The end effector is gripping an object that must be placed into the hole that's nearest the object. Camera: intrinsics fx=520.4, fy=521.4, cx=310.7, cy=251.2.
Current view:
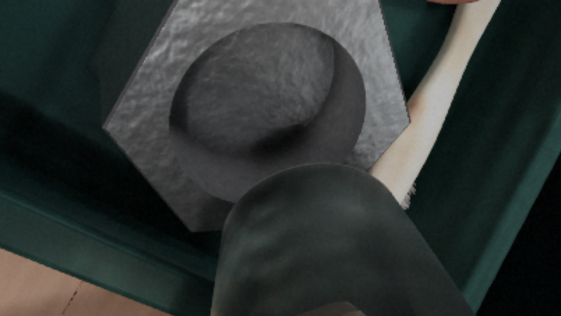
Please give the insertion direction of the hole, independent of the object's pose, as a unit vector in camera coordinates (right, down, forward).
[-0.29, -0.69, 0.66]
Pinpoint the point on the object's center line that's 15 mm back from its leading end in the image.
(318, 267)
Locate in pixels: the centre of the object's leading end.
(310, 231)
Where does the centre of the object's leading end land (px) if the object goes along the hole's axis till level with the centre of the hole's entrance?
(283, 169)
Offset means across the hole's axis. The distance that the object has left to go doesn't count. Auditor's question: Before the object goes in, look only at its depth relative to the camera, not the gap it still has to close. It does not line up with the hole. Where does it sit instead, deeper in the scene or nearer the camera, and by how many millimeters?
Deeper in the scene, 18.6 mm
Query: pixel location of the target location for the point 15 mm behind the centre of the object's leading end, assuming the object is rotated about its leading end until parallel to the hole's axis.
(325, 265)
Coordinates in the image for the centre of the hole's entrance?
(271, 125)
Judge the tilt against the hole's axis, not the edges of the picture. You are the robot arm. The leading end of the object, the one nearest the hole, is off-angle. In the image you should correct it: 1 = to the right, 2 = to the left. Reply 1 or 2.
2
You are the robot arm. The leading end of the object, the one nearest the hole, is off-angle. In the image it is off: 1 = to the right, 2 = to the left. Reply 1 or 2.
1
